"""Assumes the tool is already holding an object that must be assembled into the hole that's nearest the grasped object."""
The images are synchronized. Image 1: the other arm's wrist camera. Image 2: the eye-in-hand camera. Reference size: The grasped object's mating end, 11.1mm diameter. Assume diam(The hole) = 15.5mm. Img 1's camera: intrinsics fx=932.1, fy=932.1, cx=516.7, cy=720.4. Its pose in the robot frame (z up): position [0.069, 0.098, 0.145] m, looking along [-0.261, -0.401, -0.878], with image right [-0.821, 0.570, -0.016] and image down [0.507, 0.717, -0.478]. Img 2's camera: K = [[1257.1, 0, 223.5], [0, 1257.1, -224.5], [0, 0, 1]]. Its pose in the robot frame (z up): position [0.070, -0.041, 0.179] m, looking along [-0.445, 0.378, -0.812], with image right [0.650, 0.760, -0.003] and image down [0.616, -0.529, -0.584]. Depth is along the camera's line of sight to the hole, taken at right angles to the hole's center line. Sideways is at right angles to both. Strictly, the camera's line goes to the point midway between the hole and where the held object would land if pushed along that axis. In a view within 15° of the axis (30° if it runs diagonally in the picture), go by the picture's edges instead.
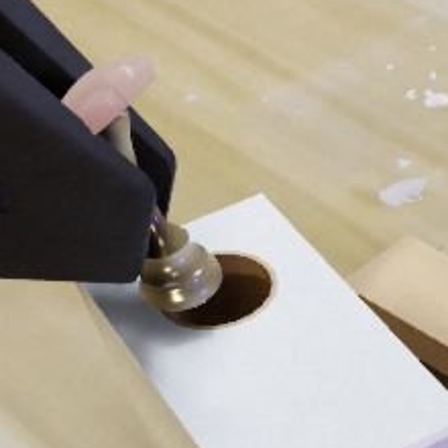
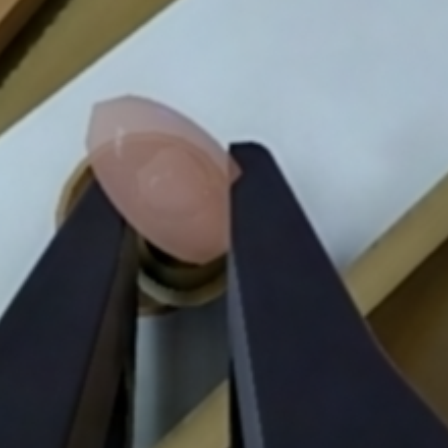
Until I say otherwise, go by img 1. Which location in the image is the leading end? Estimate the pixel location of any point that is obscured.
(184, 286)

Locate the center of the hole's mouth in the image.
(217, 289)

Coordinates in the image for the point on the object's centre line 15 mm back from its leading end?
(133, 178)

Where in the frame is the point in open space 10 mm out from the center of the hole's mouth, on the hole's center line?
(194, 222)

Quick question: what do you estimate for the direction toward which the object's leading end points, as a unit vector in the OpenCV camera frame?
[0.11, 0.49, 0.87]

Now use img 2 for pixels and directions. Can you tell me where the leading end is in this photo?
(185, 240)

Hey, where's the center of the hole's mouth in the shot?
(145, 220)

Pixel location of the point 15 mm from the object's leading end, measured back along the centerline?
(179, 206)

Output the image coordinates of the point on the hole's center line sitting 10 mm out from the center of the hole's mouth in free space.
(139, 186)

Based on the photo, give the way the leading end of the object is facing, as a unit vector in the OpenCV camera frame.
[0.01, 0.51, 0.86]

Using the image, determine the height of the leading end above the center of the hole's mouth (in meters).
0.0031

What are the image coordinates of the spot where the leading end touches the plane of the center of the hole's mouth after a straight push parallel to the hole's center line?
(186, 250)

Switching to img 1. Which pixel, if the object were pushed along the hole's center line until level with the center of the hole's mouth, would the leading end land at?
(191, 306)

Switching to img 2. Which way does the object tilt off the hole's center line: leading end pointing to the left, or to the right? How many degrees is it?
1° right

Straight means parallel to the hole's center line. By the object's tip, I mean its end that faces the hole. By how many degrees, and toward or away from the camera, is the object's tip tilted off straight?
5 degrees, away from the camera.

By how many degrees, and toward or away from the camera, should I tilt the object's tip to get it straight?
5 degrees, toward the camera.

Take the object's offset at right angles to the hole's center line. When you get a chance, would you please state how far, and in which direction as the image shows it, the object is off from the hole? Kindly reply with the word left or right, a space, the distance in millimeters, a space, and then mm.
right 3.4 mm

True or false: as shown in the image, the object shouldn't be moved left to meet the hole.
False

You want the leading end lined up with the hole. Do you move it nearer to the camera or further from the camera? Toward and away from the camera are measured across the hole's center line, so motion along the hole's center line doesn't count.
Further

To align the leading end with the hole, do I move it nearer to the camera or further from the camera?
Further

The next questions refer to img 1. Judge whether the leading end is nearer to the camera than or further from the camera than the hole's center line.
Nearer

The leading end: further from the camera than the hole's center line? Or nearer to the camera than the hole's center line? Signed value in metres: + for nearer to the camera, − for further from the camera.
0.0022
